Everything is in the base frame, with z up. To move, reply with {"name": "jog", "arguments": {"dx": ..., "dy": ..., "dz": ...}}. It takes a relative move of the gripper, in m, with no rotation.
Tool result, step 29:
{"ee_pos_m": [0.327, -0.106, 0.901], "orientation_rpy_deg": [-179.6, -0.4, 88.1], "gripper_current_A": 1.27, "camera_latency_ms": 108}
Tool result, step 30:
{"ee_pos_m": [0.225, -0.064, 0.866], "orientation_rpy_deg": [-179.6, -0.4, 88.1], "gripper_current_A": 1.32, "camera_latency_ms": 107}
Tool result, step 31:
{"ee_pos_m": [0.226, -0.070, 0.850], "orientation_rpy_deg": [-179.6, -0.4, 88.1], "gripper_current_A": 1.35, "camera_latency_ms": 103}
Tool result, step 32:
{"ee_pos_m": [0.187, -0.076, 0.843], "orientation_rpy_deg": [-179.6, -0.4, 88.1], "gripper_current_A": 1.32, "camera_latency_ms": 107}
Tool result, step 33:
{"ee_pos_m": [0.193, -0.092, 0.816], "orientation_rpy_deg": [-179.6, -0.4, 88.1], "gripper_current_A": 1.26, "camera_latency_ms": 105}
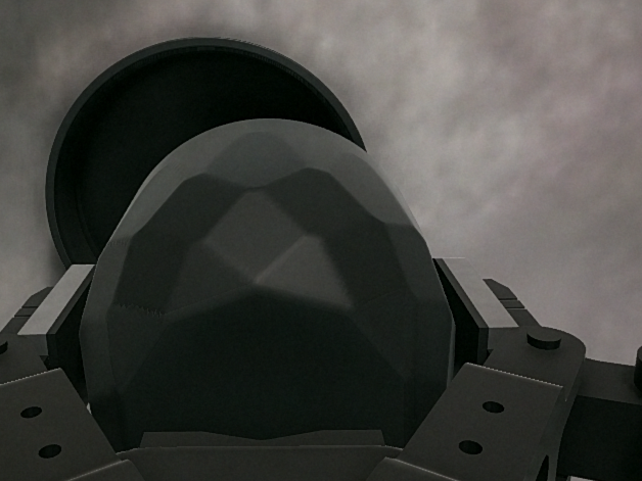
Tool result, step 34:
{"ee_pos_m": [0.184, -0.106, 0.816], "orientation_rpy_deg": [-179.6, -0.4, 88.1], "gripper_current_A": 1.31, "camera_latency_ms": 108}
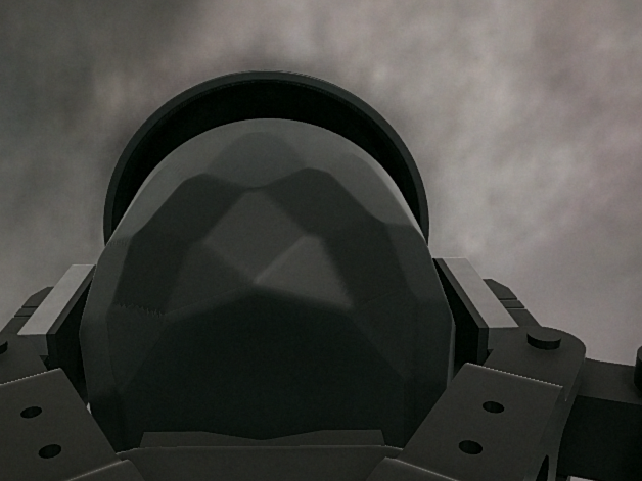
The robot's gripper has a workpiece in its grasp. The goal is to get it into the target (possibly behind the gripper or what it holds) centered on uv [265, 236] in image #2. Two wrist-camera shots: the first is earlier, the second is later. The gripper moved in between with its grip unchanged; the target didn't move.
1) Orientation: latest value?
[-179.6, -0.4, 88.1]
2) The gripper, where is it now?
[0.184, -0.106, 0.816]
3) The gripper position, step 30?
[0.225, -0.064, 0.866]
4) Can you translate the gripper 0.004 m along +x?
{"name": "jog", "arguments": {"dx": 0.004, "dy": 0.000, "dz": 0.000}}
